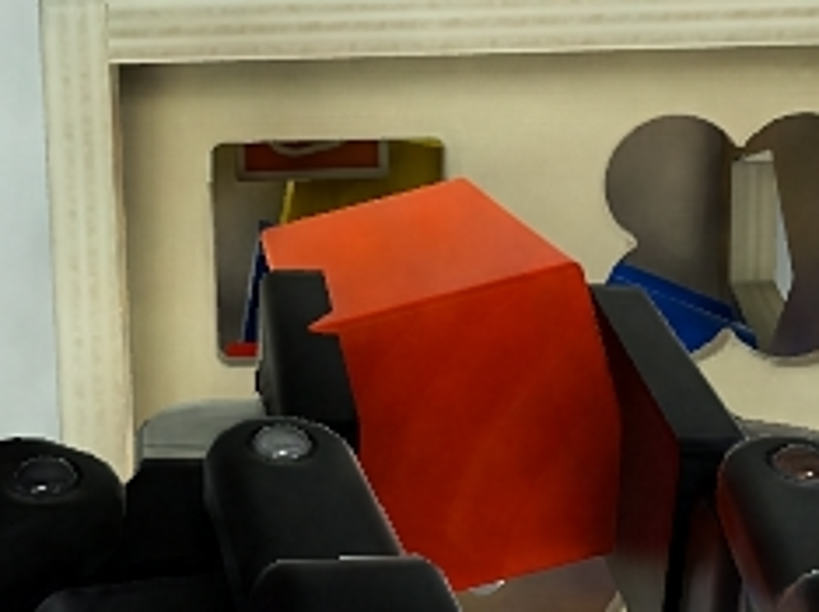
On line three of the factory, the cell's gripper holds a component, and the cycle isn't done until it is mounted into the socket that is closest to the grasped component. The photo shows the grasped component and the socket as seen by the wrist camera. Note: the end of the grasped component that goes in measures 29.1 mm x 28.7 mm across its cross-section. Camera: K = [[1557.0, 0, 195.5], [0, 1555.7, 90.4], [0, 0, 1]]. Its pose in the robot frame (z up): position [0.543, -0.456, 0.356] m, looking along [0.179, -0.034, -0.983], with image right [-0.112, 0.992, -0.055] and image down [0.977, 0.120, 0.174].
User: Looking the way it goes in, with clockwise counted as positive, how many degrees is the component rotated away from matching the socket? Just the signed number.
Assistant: -14
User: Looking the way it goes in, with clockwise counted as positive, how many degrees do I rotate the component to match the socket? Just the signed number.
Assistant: +14
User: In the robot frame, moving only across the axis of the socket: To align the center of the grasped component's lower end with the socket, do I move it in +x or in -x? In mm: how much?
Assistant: +x, 1.0 mm
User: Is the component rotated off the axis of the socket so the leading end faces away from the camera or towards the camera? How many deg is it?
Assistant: away, 5°
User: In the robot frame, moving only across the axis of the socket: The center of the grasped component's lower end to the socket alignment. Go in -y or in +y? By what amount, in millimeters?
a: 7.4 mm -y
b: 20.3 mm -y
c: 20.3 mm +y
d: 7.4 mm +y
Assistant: a
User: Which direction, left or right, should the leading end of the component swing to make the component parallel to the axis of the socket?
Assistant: right
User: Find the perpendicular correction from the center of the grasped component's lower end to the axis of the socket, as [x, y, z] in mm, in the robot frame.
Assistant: [1.0, -7.4, 0.0]
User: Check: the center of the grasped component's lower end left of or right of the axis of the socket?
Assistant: right
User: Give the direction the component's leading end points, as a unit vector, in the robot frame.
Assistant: [0.10, -0.05, -0.99]
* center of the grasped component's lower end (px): (390, 304)
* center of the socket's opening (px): (329, 254)
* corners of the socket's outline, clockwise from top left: (209, 142), (445, 137), (447, 364), (217, 367)
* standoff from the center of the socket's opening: 24.6 mm
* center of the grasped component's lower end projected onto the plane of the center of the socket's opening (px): (379, 254)
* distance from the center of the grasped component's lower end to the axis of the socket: 7.4 mm
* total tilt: 6°
